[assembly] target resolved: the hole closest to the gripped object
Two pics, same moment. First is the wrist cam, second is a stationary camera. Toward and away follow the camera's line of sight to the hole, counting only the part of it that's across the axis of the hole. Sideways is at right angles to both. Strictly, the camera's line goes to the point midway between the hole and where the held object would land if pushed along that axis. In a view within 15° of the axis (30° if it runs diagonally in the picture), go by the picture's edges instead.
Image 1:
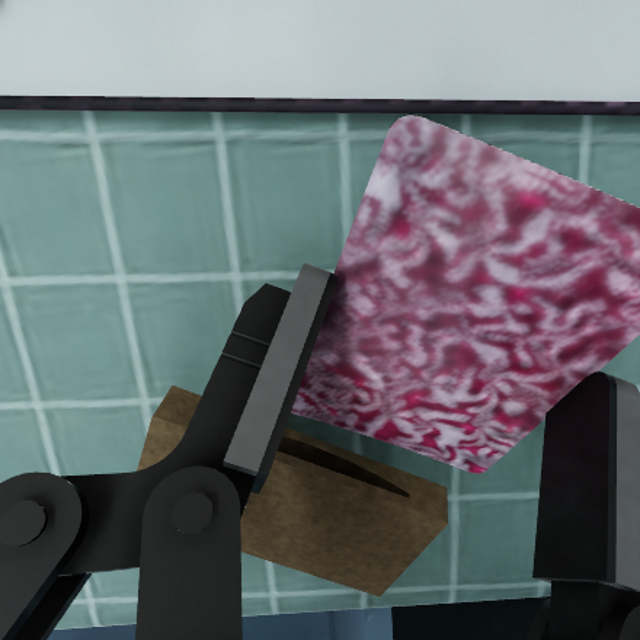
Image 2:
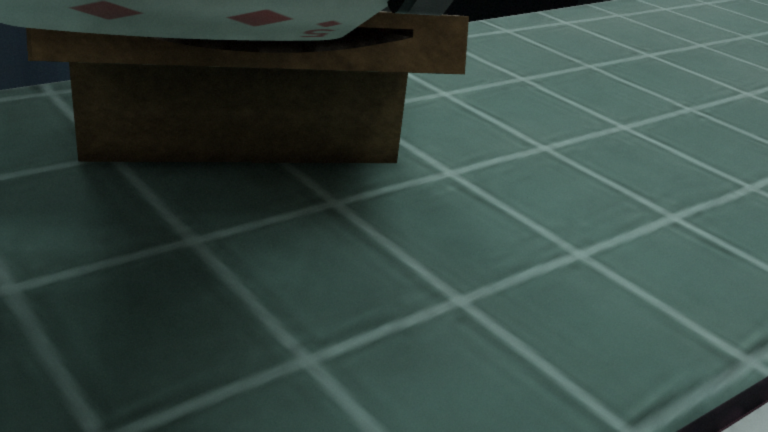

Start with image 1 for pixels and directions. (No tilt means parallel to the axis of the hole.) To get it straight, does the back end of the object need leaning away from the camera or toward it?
Away from the camera
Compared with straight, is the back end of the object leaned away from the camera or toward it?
Toward the camera
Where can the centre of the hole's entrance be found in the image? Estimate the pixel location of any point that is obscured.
(311, 454)
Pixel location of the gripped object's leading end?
(383, 442)
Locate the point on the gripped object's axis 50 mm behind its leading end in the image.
(466, 327)
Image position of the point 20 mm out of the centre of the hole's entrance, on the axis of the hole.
(338, 408)
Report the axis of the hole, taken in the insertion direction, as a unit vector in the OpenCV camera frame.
[-0.41, 0.74, 0.53]
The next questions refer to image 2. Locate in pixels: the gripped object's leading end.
(179, 34)
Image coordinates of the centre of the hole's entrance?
(261, 37)
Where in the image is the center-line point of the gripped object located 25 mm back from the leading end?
(186, 6)
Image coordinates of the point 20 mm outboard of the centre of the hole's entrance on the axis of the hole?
(269, 43)
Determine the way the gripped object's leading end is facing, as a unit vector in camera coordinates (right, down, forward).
[-0.28, -0.05, 0.96]
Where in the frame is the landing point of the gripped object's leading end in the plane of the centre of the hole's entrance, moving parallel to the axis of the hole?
(181, 31)
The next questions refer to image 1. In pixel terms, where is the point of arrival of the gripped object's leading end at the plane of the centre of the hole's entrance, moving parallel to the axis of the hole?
(361, 474)
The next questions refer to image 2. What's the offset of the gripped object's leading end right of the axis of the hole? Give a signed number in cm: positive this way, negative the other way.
-1.51
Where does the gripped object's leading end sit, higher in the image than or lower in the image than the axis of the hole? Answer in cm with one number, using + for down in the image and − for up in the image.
-0.13
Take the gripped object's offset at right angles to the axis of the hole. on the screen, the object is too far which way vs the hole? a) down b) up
b
